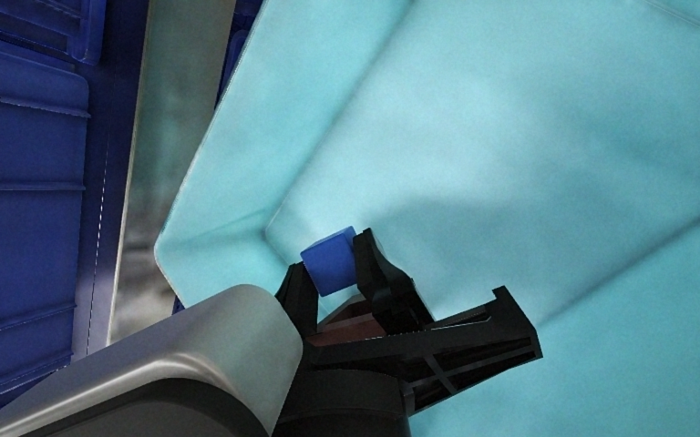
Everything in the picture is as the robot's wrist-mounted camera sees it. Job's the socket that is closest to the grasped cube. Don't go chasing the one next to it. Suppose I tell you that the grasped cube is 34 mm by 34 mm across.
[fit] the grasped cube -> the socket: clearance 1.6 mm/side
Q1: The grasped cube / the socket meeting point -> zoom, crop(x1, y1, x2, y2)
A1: crop(240, 200, 400, 360)
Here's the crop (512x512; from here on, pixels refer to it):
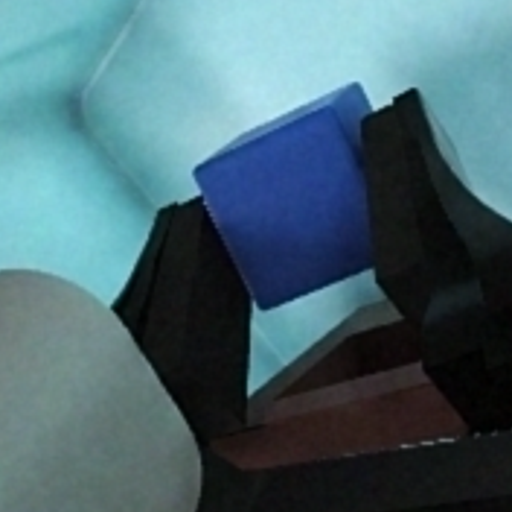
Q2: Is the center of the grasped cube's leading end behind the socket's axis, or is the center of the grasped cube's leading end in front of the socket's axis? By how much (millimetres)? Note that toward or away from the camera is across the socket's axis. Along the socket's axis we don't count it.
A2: Unclear from this view: somewhere between 6 mm in front and 6 mm behind. I'd look again from closer, or from another side.
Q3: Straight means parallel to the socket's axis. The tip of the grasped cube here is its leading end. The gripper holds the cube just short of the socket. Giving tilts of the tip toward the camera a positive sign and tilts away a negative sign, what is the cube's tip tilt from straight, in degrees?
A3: -8°
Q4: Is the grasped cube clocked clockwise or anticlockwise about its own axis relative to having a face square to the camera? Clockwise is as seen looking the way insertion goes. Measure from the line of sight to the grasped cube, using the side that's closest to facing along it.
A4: Clockwise
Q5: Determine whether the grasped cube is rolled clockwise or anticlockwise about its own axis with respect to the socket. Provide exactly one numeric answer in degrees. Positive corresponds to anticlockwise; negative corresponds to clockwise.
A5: +13
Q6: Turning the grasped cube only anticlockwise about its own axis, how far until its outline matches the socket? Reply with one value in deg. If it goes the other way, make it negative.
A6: -13
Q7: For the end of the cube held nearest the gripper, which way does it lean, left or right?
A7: left
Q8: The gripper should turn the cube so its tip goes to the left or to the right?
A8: So the tip goes to the left.
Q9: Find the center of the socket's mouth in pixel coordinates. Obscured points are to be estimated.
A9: (380, 346)
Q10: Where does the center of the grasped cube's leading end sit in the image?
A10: (345, 257)
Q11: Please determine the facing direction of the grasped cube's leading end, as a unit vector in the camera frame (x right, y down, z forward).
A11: [0.43, 0.90, 0.04]
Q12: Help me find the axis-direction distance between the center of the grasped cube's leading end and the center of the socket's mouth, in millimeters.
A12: 21 mm
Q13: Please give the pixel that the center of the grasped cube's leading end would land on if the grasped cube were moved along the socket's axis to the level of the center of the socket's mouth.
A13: (380, 346)
